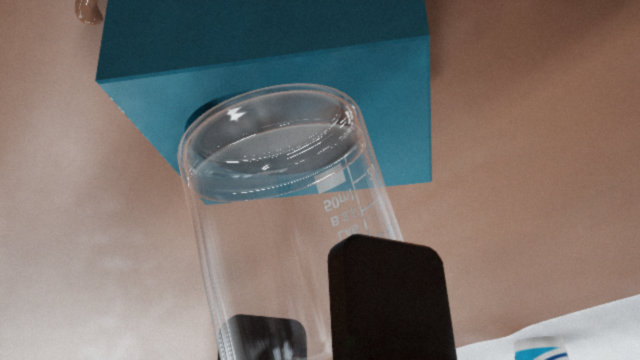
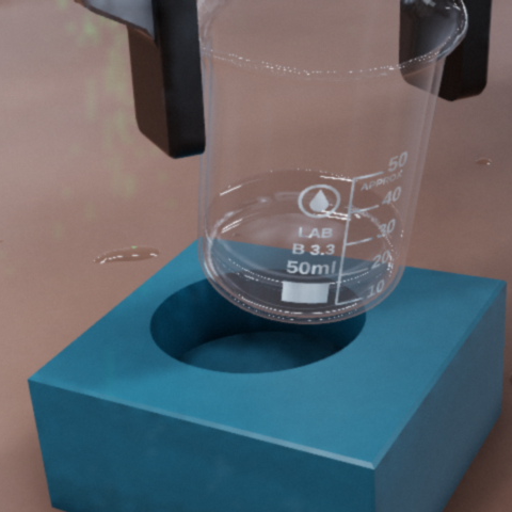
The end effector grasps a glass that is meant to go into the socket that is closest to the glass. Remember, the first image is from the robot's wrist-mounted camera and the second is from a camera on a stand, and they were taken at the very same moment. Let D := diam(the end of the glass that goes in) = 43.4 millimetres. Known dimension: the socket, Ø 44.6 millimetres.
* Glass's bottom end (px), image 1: (267, 124)
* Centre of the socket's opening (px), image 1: (271, 137)
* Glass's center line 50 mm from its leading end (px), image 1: (324, 336)
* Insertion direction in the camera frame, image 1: [-0.03, -0.90, 0.43]
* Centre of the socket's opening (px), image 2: (255, 317)
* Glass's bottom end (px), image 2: (297, 265)
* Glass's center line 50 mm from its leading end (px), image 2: (320, 58)
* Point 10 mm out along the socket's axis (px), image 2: (252, 274)
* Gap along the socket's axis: 0.5 cm
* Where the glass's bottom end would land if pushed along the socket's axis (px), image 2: (299, 287)
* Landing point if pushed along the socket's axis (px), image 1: (267, 105)
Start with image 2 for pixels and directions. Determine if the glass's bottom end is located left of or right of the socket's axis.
Right
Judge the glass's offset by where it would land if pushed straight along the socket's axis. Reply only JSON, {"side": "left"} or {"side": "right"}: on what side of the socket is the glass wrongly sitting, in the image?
{"side": "right"}
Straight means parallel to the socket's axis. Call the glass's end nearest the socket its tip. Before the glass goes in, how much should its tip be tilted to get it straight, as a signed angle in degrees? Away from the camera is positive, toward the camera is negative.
-13°
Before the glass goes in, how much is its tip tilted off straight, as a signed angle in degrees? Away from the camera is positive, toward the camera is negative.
+13°
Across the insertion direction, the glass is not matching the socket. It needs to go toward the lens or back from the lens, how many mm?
Toward the lens, 12 mm.
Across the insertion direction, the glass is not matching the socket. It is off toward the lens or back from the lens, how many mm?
Back from the lens, 12 mm.
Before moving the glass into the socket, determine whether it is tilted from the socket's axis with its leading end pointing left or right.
Left
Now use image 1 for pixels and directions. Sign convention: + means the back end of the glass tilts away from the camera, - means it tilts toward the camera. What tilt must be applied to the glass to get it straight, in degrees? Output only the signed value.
-5
